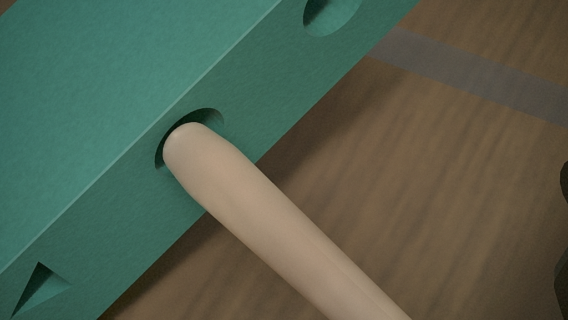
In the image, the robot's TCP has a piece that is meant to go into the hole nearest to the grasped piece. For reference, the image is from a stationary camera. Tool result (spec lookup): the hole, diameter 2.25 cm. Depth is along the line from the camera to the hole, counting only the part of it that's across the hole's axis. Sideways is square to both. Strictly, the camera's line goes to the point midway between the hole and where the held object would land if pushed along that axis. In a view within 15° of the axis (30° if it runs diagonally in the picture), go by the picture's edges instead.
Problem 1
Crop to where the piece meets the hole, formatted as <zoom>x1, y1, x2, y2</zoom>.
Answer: <zoom>90, 0, 390, 300</zoom>
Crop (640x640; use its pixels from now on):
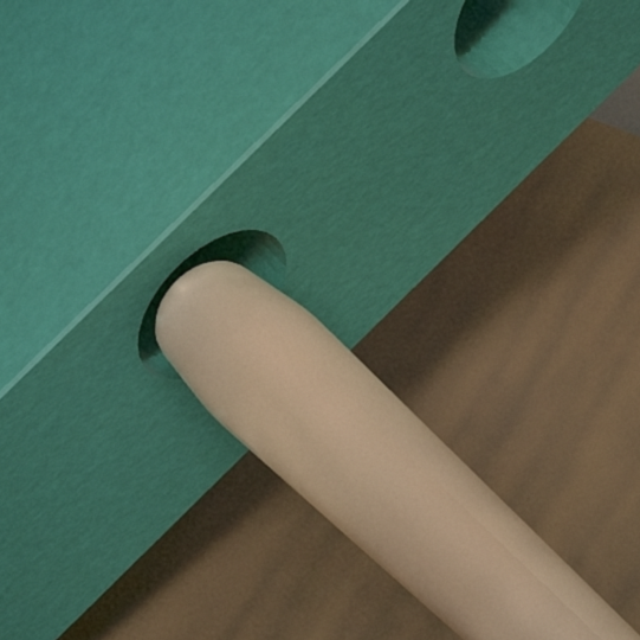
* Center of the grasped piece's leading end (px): [192, 299]
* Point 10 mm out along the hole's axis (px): [262, 354]
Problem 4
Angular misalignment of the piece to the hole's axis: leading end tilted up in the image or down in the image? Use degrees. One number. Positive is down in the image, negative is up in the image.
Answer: 1
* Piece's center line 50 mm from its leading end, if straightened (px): [458, 563]
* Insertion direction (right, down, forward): [-0.63, -0.59, 0.50]
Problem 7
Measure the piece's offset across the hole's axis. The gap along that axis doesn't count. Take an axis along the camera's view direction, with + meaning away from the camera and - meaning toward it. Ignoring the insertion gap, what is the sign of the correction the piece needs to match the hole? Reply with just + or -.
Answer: +
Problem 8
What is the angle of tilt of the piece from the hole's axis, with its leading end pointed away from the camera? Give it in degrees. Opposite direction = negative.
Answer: 3
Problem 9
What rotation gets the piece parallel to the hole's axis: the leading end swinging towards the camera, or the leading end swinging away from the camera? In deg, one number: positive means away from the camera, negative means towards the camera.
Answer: -3
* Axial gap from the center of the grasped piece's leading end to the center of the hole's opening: 1.9 mm
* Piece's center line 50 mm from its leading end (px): [457, 549]
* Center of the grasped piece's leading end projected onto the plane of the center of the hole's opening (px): [182, 290]
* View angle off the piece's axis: 53°
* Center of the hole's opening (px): [213, 305]
